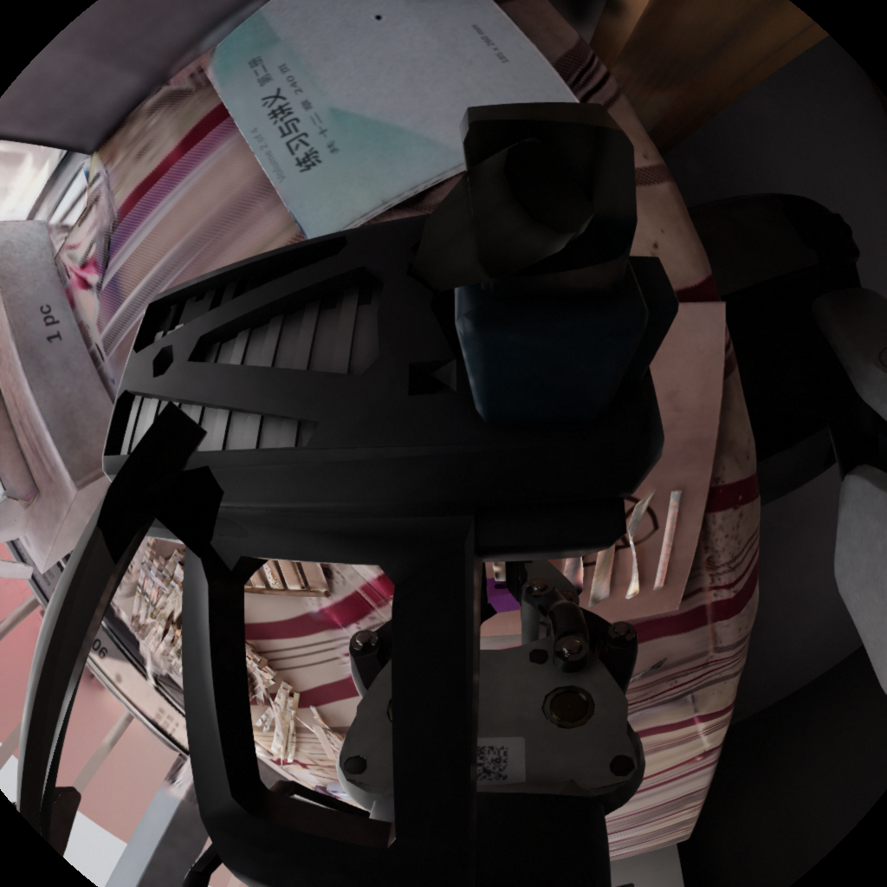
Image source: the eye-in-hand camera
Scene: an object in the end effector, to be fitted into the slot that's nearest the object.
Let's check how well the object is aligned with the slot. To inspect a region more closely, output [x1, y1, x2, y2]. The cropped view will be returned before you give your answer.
[450, 530, 550, 630]
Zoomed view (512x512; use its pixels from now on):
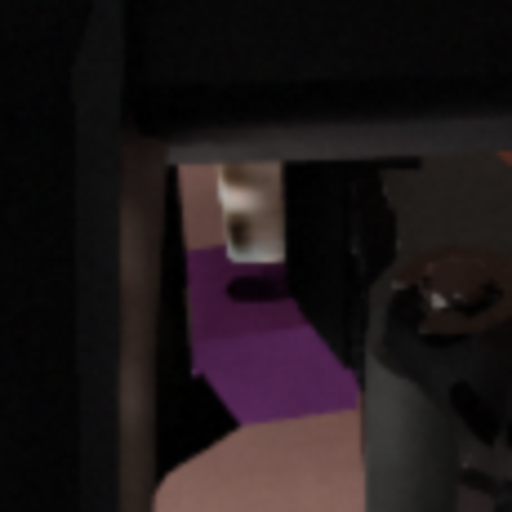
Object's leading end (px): (269, 253)
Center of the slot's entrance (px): (272, 286)
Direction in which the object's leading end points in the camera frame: [0.15, 0.75, 0.64]
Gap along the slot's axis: 2 mm
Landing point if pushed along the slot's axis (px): (269, 264)
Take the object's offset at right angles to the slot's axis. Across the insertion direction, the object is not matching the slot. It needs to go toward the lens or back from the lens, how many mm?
Toward the lens, 3 mm.
